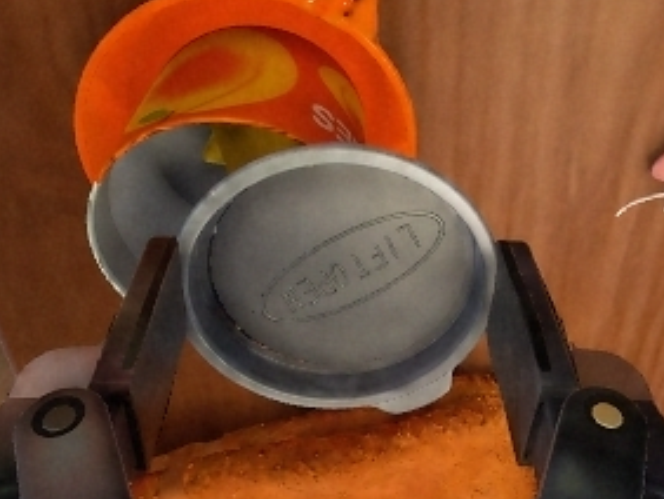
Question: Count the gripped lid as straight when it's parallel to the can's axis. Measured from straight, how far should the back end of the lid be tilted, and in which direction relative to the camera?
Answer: 4°, away from the camera
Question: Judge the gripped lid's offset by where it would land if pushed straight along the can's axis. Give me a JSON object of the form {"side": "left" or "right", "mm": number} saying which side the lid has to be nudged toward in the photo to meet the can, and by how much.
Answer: {"side": "left", "mm": 23.9}
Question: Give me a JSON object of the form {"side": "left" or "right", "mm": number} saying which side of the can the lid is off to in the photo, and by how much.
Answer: {"side": "right", "mm": 23.9}
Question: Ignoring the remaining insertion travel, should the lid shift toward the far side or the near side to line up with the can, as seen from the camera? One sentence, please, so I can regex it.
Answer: It should shift toward the far side.
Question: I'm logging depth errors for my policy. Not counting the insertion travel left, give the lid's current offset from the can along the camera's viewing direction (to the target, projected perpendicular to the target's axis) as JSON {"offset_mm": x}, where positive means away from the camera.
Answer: {"offset_mm": -5.9}
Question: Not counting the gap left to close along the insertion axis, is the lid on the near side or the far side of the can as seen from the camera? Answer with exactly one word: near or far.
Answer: near
